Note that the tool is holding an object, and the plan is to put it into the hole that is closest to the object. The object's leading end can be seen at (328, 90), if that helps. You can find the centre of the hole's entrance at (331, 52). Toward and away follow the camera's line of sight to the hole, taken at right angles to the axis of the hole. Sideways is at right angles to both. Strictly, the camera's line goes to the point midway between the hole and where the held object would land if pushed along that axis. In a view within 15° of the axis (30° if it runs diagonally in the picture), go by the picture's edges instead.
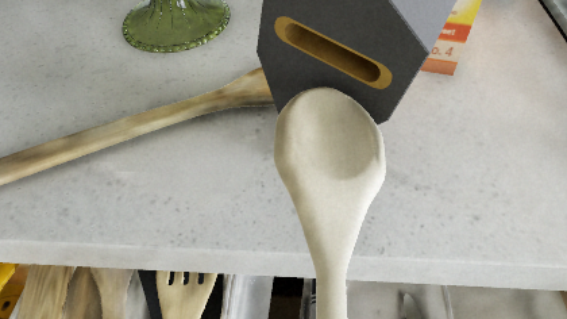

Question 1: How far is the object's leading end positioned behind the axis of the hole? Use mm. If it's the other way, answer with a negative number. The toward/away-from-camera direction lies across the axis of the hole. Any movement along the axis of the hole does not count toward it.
+20.4
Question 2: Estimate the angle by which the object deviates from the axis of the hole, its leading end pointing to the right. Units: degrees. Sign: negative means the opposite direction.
-22
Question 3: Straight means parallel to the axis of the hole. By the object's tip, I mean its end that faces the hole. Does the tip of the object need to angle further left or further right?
Further right
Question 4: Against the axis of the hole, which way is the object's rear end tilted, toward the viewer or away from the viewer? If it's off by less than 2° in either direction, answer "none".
Toward
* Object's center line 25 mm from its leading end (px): (328, 122)
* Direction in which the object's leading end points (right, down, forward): [0.05, -0.74, 0.67]
